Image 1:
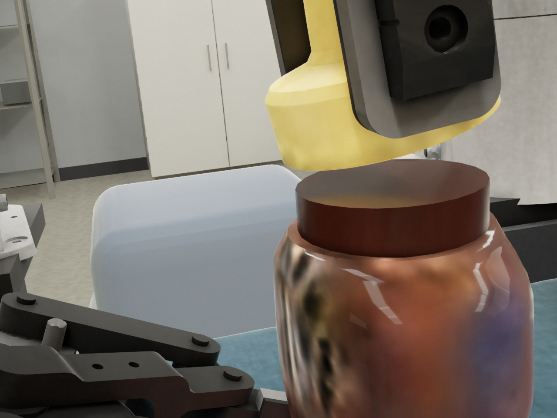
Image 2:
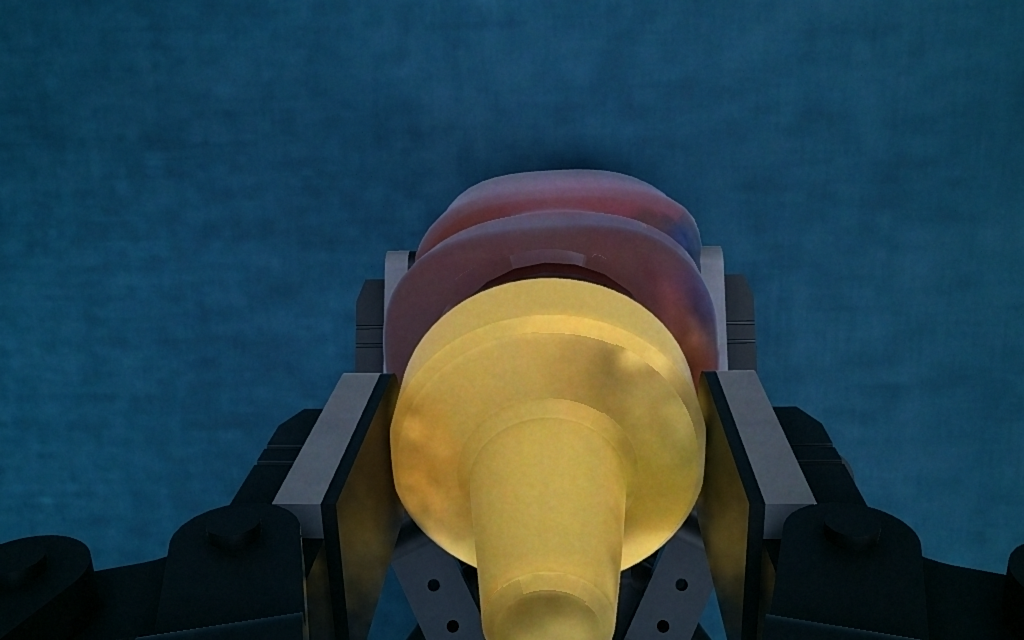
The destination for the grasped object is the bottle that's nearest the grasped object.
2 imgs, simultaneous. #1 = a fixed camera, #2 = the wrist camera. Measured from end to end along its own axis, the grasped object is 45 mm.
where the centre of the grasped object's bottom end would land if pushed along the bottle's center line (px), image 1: [390, 179]
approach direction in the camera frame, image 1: [0.09, 0.96, 0.27]
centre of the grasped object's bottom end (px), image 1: [388, 130]
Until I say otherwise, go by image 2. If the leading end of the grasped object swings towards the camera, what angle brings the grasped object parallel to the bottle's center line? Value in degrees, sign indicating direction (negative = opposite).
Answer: -14.0
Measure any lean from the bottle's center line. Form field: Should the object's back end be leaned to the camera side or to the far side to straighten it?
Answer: The back end should be leaned 14.0° to the camera side.
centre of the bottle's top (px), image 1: [389, 179]
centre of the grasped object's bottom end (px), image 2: [547, 410]
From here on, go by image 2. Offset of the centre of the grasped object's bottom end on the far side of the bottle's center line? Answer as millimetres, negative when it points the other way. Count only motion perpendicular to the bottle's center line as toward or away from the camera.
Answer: -0.3
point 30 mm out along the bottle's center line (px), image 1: [381, 19]
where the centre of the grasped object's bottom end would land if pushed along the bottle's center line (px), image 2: [548, 389]
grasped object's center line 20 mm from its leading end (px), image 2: [547, 496]
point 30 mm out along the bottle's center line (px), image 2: [548, 465]
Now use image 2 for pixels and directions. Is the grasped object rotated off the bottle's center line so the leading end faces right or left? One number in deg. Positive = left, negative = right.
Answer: 0.8
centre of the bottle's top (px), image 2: [550, 392]
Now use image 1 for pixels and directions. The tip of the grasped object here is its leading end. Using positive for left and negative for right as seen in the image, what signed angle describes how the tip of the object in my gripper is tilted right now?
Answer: -13.0°
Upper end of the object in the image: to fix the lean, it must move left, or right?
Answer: right
